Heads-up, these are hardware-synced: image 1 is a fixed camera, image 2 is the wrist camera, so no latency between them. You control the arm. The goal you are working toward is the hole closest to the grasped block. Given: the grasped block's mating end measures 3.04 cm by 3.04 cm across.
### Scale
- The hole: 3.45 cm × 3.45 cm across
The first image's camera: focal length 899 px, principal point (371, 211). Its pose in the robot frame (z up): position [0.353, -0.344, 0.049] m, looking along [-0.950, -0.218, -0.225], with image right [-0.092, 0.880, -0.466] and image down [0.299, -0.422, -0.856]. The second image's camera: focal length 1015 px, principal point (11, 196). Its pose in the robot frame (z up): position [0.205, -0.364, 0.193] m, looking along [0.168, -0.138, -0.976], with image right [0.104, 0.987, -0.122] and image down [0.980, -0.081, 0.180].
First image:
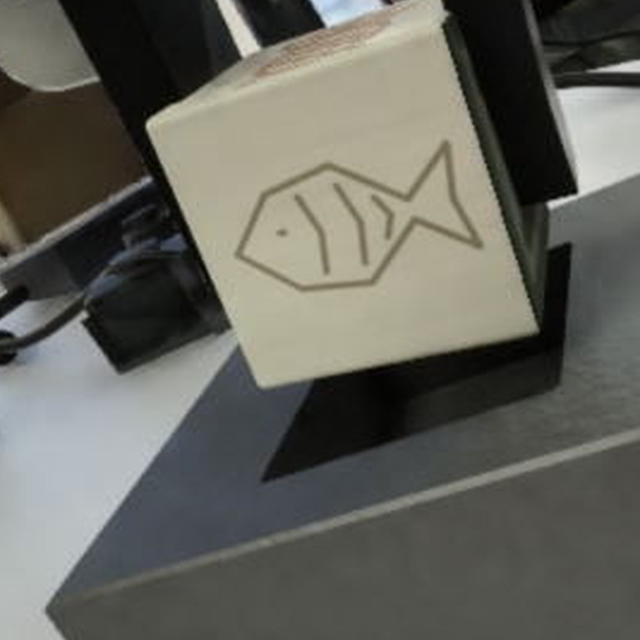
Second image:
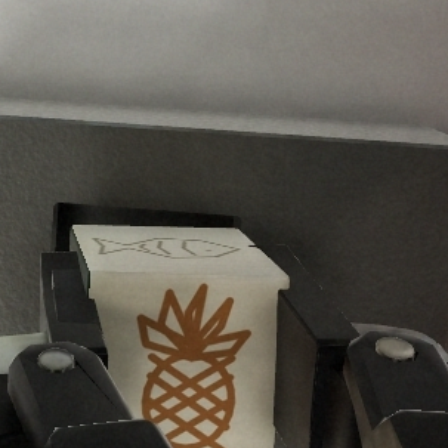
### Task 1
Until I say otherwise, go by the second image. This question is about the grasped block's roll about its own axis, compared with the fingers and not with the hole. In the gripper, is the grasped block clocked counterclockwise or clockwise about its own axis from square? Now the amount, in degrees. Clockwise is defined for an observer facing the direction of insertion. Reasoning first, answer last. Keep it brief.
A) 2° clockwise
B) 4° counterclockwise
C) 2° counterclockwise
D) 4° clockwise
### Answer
Across its leading end, its midline runs from (66, 305) to (233, 308)
Square in the fingers, that would run from (65, 308) to (233, 306)
So it's rolled about 2° clockwise
Answer: A
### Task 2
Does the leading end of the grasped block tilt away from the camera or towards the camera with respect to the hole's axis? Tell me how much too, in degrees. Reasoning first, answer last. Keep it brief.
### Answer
Leading end at (149, 307)
30 mm back along its center line: (183, 367)
If it were straight, that would be at (152, 364)
The difference has a component of 4.8 px away from the camera
At about 6.3 px/mm, that's 4.8 / 6.3 = 0.8 mm
Its back end leans asin(0.8 / 30) = 2° that way, so its leading end points towards the camera
Answer: Towards, 2°
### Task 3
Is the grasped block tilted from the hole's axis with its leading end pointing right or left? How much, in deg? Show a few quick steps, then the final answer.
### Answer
Leading end at (149, 307)
30 mm back along its center line: (183, 367)
If it were straight, that would be at (152, 364)
The difference has a component of 31.7 px right
At about 6.68 px/mm, that's 31.7 / 6.68 = 4.7 mm
Its back end leans asin(4.7 / 30) = 9° that way, so its leading end points left
Answer: Left, 9°
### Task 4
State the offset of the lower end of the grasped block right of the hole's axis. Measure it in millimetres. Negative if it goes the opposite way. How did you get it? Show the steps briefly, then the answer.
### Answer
Leading end at (149, 307), hole at (139, 299)
Gap along the axis ≈ 6.5 mm
Pushed straight in, it lands at (149, 297)
Its miss has a component of 10.1 px right
Scale that way ≈ 5.4 px/mm
Offset = 10.1 / 5.4 = 1.9 mm
Answer: 1.9
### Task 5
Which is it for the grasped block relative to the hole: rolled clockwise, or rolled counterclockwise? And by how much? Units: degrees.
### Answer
Counterclockwise, 1°
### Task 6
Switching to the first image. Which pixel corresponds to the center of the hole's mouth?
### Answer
(428, 351)
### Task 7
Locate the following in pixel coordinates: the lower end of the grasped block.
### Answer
(418, 297)
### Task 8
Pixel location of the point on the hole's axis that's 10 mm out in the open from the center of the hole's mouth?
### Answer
(389, 279)
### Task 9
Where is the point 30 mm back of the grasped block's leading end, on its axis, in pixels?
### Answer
(328, 45)
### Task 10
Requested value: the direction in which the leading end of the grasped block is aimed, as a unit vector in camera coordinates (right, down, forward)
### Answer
[0.33, 0.90, 0.29]
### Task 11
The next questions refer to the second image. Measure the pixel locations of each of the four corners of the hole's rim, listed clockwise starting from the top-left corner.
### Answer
(53, 201), (242, 216), (224, 395), (42, 377)
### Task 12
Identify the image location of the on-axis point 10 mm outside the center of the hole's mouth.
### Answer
(139, 315)
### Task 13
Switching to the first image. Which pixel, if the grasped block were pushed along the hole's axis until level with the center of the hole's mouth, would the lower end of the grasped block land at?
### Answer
(443, 344)
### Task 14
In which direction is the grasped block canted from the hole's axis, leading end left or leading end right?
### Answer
Left
